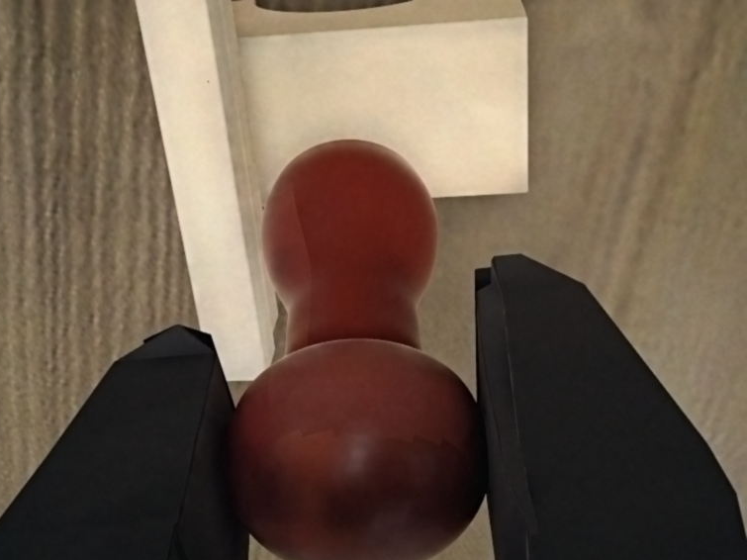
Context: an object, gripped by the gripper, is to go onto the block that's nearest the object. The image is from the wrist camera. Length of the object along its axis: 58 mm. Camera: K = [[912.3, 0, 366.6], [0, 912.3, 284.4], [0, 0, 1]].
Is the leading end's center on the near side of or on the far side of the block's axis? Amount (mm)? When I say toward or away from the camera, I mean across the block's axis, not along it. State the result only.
Far side, 6.1 mm
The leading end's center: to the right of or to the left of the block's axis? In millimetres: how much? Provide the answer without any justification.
Left, 3.9 mm
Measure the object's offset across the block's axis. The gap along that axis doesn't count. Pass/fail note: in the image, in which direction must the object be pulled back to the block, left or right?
Right
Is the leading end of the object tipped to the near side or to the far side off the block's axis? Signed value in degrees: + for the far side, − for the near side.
-8.2
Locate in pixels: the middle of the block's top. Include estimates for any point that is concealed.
(390, 118)
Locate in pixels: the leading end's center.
(348, 205)
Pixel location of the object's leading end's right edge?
(426, 213)
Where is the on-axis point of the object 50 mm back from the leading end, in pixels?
(357, 477)
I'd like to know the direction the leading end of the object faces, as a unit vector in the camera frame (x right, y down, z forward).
[-0.03, -0.62, 0.78]
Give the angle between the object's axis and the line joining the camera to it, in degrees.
33.6°
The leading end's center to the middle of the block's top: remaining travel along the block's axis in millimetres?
23.0 mm
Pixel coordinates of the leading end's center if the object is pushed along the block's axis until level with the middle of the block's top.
(360, 148)
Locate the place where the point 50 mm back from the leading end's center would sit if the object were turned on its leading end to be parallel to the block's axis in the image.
(304, 418)
